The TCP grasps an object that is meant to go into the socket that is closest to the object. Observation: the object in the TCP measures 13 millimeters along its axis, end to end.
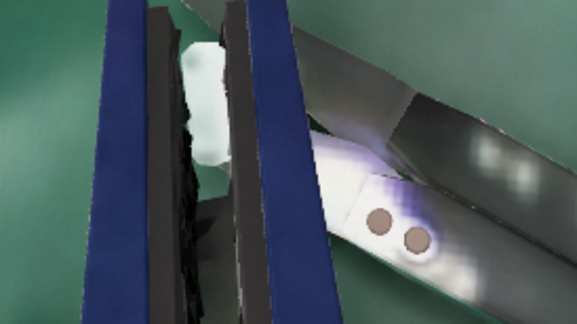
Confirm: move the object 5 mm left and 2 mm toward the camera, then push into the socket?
Not yet. Swing the object's back end 7 degrees left and 13 degrees toward the camera, pivoting on its leading end. Then make that move, and slide it straight in.
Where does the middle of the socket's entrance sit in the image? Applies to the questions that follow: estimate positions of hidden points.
(189, 233)
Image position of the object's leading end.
(217, 161)
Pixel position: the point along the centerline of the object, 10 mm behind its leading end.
(208, 72)
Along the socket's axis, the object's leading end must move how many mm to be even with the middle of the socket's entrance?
7 mm
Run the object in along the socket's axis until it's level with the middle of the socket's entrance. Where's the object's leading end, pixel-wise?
(229, 209)
